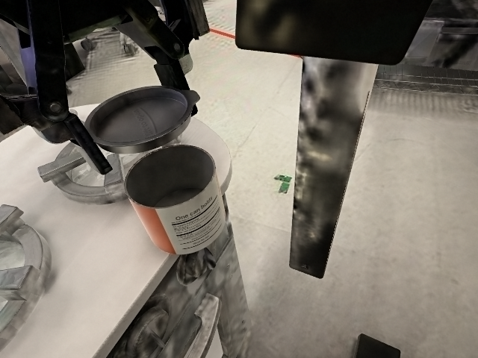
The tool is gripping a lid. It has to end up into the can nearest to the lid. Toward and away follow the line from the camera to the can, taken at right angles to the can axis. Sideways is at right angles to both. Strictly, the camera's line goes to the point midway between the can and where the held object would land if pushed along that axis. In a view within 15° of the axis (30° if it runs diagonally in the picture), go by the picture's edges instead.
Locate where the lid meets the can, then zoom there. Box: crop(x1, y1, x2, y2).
crop(40, 70, 210, 240)
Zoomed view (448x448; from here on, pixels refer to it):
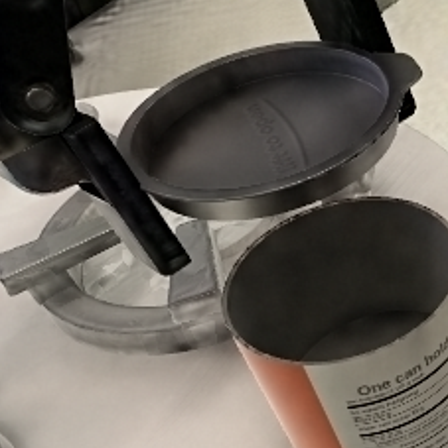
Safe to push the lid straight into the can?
Not yet. Move the lid 4 mm right and 10 mm towards the camera. Then slide it straight in.
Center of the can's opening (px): (343, 273)
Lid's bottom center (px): (273, 139)
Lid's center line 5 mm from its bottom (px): (266, 121)
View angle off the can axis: 50.0 deg
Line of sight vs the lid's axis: 59.8 deg
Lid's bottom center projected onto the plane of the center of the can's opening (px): (319, 256)
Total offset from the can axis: 11 mm
